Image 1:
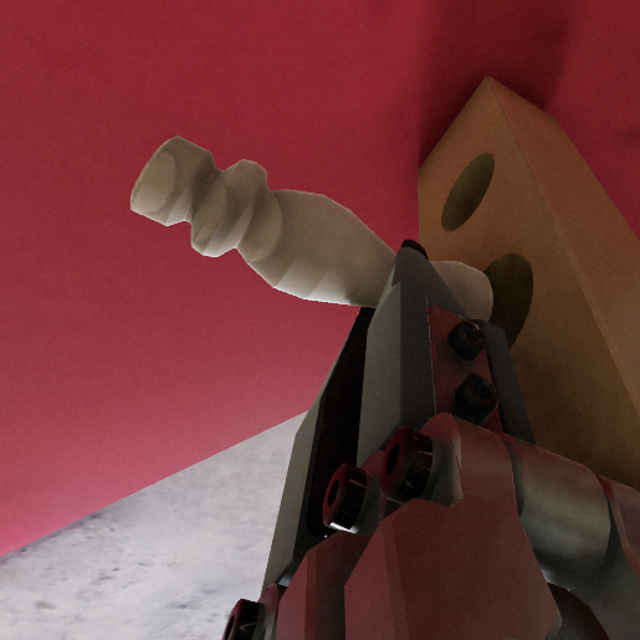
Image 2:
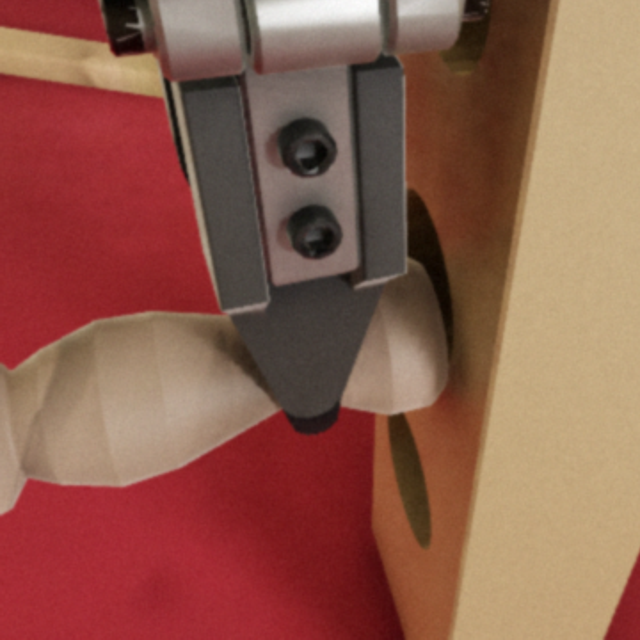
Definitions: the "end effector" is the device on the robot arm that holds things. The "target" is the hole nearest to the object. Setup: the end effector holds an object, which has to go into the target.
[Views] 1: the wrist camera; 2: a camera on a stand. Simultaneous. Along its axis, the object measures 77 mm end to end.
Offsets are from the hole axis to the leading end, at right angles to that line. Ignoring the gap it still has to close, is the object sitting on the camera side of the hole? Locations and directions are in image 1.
No

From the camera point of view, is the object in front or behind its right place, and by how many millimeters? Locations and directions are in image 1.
Behind, 6 mm

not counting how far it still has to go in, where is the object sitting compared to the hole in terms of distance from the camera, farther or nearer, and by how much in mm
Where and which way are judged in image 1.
farther, 6 mm

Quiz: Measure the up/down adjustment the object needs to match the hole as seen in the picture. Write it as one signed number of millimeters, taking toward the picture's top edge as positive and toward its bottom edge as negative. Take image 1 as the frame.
+4 mm

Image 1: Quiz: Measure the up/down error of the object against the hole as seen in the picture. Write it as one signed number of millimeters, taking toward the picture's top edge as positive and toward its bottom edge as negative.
-4 mm

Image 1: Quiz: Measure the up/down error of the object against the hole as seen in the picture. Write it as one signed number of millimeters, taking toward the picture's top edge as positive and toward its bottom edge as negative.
-4 mm
